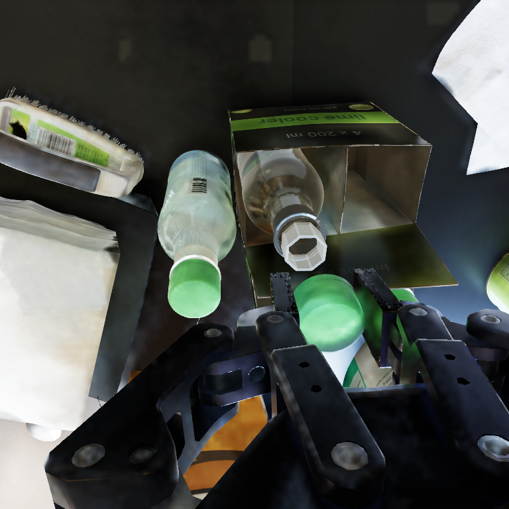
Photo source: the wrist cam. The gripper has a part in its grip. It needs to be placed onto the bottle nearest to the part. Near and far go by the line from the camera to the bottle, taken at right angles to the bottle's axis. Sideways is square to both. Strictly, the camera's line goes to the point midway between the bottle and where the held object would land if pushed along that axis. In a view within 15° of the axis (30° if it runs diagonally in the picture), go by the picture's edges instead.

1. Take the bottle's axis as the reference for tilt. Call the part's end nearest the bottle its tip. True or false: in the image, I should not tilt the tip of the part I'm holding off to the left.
False

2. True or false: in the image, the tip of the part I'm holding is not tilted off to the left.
True

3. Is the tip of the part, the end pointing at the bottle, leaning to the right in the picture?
Yes

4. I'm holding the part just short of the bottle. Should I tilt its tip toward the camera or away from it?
Toward the camera.

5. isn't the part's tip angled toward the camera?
no

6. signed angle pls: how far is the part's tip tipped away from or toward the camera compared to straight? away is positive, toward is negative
+4°
